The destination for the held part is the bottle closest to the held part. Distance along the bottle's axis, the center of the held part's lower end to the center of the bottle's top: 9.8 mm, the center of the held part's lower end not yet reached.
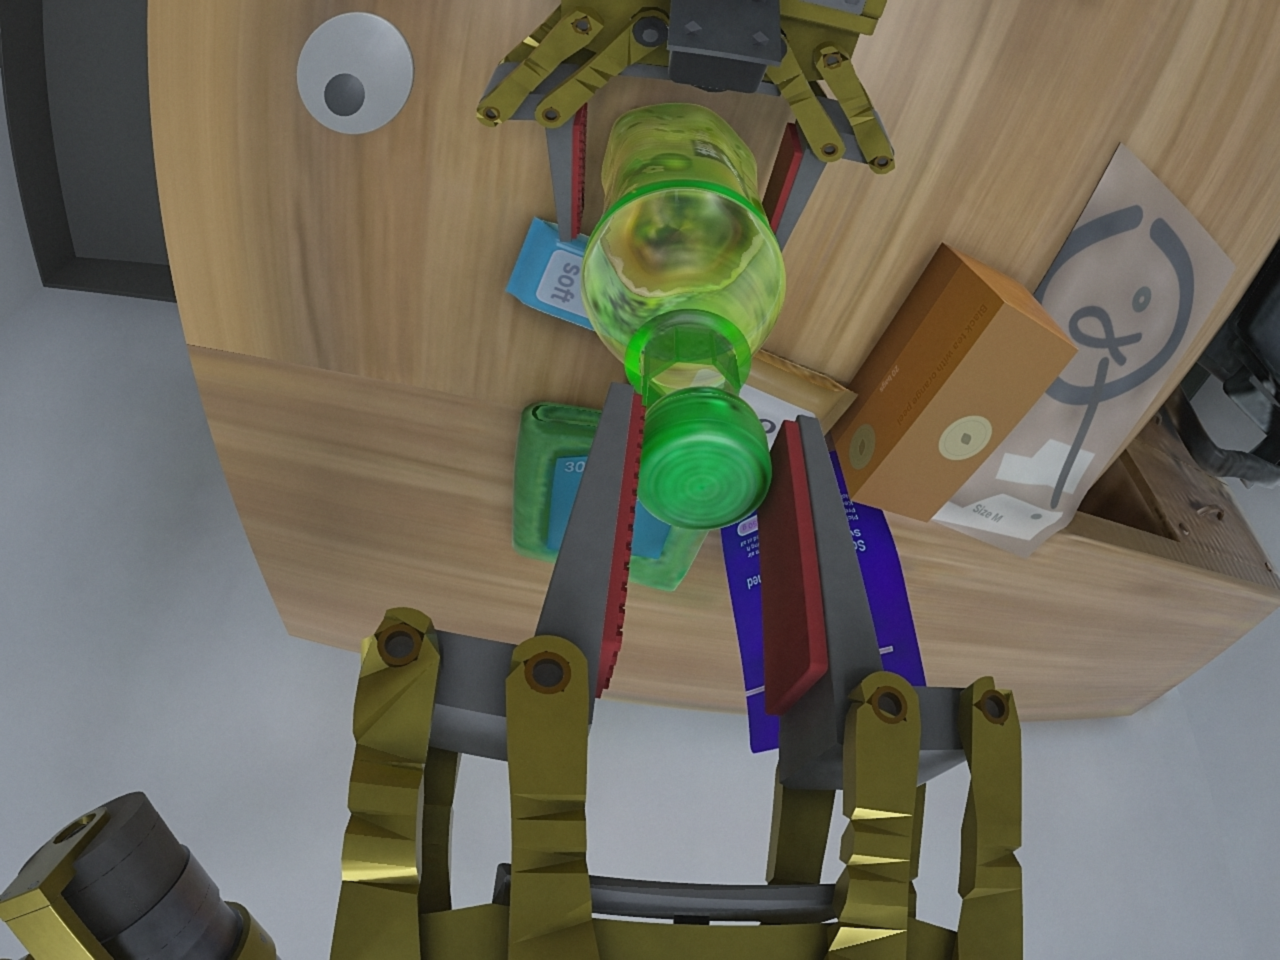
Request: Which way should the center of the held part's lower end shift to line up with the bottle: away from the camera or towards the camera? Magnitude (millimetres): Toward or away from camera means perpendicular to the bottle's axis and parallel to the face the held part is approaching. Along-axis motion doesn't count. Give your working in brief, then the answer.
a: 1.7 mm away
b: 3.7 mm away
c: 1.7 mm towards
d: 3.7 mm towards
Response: Leading end at [700, 436], bottle at [689, 398]
Gap along the axis ≈ 9.8 mm
Pushed straight on, it lands at [698, 409]
Its miss has a component of 11.9 px away from the camera
Scale that way ≈ 3.25 px/mm
Offset = 11.9 / 3.25 = 3.7 mm
=> d
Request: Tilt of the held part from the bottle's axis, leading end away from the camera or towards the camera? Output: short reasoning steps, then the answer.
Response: If it were straight, the held part would be seen about 42° from end-on
It's seen about 38° from end-on
Its rear end leans 42 - 38 = 4° towards the camera, so its leading end points away from the camera
=> Away
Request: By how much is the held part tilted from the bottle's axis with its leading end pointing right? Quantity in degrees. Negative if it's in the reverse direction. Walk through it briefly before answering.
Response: Leading end at [700, 436]
10 mm back along its center line: [701, 465]
If it were straight, that would be at [702, 467]
The difference has a component of 0.7 px left
At about 4.62 px/mm, that's 0.7 / 4.62 = 0.2 mm
Its rear end leans asin(0.2 / 10) = 1° that way, so its leading end points right
=> +1
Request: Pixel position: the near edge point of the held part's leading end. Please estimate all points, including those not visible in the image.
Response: [697, 385]
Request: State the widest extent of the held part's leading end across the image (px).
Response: 122 px
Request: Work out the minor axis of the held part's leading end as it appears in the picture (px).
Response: 97 px
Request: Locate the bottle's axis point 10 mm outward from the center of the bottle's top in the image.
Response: [691, 425]
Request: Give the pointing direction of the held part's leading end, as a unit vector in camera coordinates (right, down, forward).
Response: [0.05, -0.67, 0.74]
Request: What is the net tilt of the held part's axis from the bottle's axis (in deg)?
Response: 5°
